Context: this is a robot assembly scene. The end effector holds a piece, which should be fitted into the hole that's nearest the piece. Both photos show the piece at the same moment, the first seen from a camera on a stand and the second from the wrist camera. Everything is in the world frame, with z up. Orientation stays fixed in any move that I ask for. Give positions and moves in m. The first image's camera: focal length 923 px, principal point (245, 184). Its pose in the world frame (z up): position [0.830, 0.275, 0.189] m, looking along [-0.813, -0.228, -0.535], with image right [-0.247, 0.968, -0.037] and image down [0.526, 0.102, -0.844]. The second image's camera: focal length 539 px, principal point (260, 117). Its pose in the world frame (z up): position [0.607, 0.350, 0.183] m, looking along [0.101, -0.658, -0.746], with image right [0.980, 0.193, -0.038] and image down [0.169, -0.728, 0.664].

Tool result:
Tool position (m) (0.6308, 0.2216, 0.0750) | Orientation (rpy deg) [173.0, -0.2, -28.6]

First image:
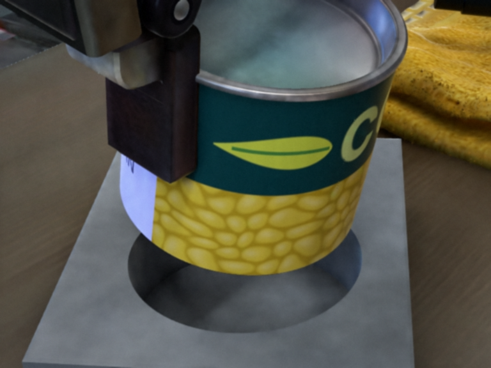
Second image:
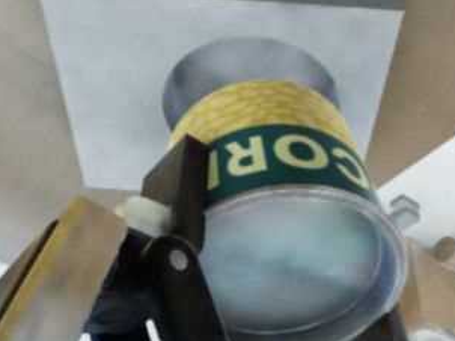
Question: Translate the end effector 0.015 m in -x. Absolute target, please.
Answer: (0.6158, 0.2216, 0.0750)
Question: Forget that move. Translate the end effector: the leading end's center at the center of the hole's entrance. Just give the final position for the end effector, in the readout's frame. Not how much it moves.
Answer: (0.6262, 0.2211, 0.0497)
